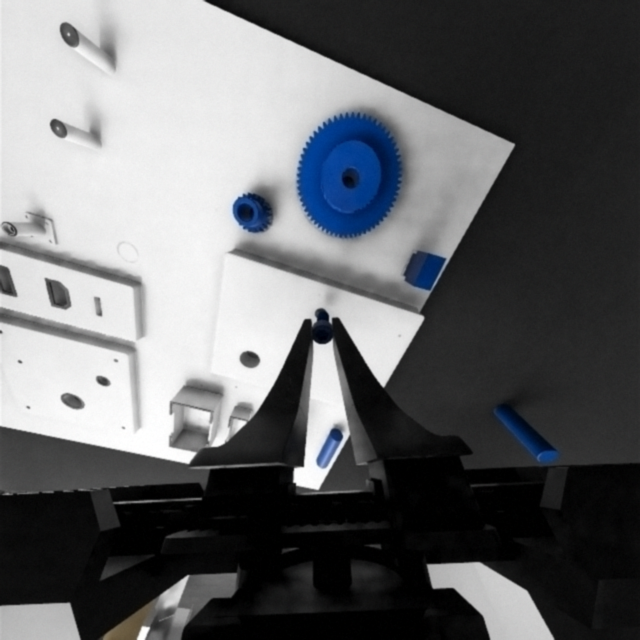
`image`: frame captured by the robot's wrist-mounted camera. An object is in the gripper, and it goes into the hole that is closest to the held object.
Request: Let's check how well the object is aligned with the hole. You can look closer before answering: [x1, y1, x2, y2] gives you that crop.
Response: [290, 260, 390, 360]
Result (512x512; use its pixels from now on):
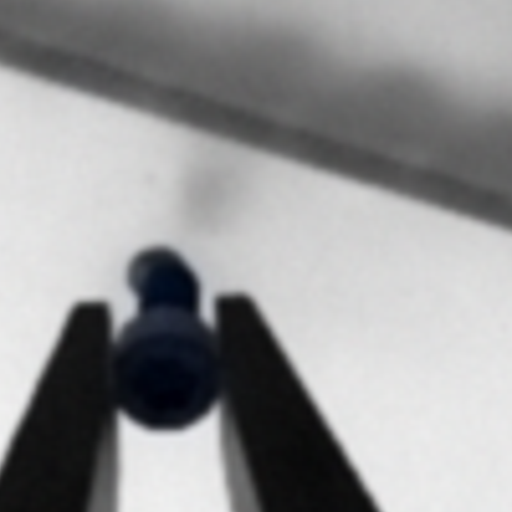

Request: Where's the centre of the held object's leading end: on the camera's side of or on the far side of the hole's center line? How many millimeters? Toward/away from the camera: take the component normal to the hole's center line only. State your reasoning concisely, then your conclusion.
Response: Leading end at (170, 287), hole at (158, 276)
Gap along the axis ≈ 8.5 mm
Pushed straight in, it lands at (170, 264)
Its miss has a component of 11.7 px towards the camera
Scale that way ≈ 6.34 px/mm
Offset = 11.7 / 6.34 = 1.8 mm
Answer: 1.8 mm to the camera's side

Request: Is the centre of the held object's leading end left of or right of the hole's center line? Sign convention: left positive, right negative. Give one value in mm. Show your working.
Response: Leading end at (170, 287), hole at (158, 276)
Gap along the axis ≈ 8.5 mm
Pushed straight in, it lands at (170, 264)
Its miss has a component of 11.9 px right
Scale that way ≈ 6.85 px/mm
Offset = 11.9 / 6.85 = 1.7 mm
Answer: -1.7

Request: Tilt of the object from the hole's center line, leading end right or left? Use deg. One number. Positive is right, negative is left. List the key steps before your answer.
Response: Leading end at (170, 287)
20 mm back along its center line: (167, 352)
If it were straight, that would be at (170, 352)
The difference has a component of 3.5 px left
At about 8.29 px/mm, that's 3.5 / 8.29 = 0.4 mm
Its rear end leans asin(0.4 / 20) = 1° that way, so its leading end points right
Answer: 1

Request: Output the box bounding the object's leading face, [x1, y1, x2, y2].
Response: [140, 260, 200, 314]

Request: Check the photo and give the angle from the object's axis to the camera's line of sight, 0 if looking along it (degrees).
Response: 23

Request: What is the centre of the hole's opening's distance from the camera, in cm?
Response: 15.2 cm

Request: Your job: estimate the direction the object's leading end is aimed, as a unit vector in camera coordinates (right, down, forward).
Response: [0.04, -0.40, 0.91]

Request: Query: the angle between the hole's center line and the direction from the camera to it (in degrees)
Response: 23
